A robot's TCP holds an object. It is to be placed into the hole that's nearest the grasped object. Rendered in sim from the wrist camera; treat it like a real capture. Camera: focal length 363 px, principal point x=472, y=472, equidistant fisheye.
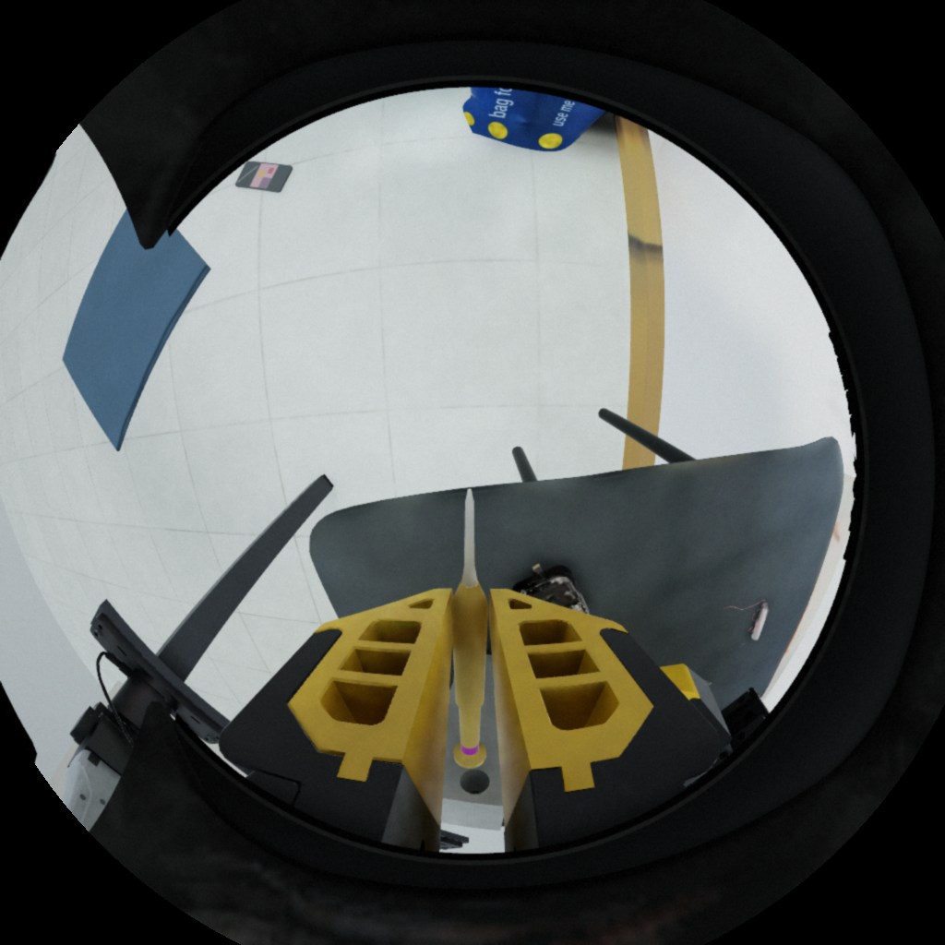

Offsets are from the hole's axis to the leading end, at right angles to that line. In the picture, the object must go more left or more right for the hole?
More right
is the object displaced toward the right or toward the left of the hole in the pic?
toward the left
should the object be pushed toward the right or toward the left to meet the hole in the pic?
toward the right
